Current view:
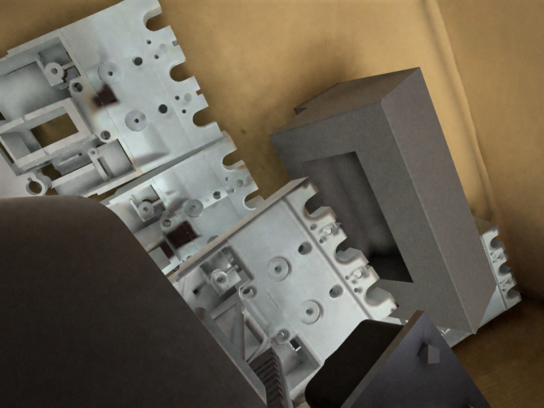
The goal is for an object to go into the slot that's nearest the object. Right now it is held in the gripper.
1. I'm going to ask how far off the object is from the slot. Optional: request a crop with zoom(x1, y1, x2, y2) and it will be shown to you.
zoom(200, 78, 530, 408)
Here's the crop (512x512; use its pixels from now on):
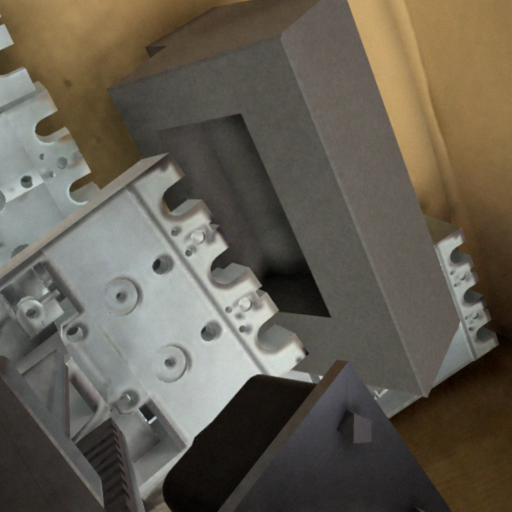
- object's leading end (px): (220, 250)
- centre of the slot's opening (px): (242, 223)
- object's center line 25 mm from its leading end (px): (160, 298)
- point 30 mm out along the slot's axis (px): (194, 279)
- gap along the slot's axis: 15.1 mm
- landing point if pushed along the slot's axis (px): (243, 223)
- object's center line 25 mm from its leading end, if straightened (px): (176, 300)
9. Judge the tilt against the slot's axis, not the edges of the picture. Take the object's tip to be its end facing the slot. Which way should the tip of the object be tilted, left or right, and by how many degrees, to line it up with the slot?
Left, 10 degrees
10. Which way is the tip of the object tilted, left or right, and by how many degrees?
Right, 10 degrees
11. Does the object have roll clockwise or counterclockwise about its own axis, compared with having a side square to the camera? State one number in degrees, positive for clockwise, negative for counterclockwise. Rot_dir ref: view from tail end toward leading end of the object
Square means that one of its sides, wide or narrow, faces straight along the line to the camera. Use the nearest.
18
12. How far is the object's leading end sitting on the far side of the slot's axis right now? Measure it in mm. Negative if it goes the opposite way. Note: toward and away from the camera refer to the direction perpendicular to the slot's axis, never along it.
-0.2
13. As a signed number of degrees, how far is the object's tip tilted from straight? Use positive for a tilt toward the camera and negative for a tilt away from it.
+23°
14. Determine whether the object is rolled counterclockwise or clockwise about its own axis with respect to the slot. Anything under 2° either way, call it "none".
counterclockwise
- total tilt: 25°
